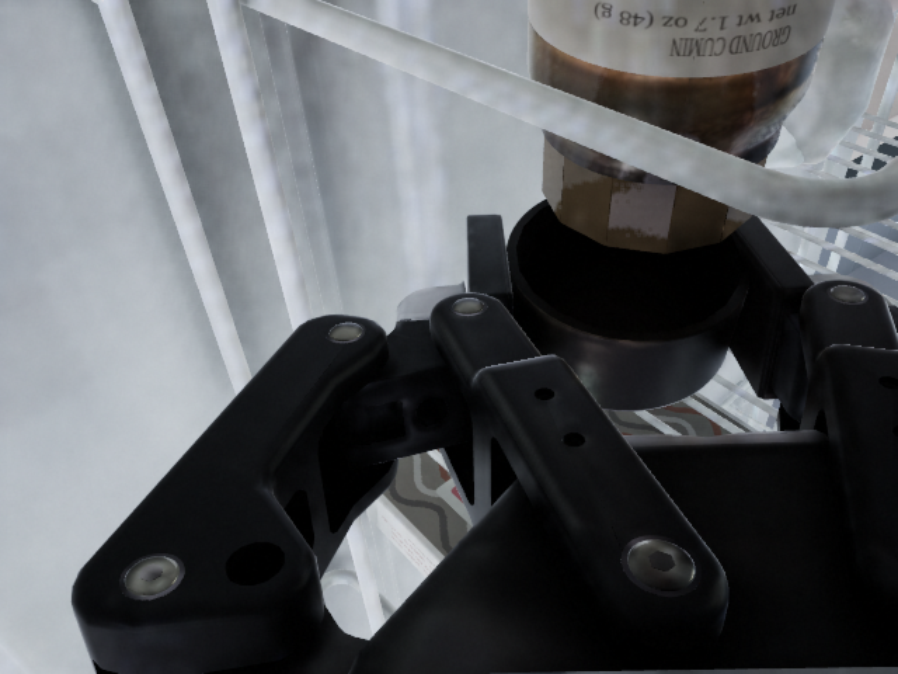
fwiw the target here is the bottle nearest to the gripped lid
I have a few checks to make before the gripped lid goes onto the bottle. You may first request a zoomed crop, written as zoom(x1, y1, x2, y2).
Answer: zoom(440, 0, 870, 430)
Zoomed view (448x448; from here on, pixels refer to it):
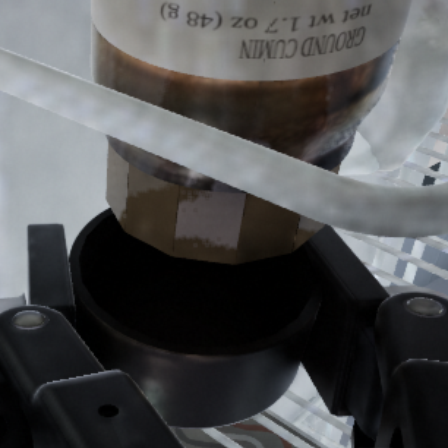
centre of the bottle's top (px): (215, 197)
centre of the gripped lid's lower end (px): (194, 265)
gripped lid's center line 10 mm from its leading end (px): (186, 307)
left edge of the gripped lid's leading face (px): (68, 248)
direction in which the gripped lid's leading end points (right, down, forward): [-0.02, -0.69, -0.72]
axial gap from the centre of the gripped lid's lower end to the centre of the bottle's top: 6.5 mm
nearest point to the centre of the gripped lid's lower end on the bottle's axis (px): (211, 227)
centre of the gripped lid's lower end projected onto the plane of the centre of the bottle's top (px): (198, 234)
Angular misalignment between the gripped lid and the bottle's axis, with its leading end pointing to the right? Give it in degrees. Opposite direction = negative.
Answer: 2.1
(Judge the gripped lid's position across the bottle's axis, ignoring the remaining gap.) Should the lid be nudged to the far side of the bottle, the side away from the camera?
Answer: Yes
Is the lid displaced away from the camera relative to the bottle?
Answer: No
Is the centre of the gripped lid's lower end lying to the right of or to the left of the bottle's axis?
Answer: left
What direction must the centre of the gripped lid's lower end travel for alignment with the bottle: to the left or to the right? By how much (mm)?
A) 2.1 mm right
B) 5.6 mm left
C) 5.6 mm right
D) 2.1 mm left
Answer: A
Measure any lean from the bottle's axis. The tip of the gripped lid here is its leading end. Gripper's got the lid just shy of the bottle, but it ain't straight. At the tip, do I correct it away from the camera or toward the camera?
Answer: Away
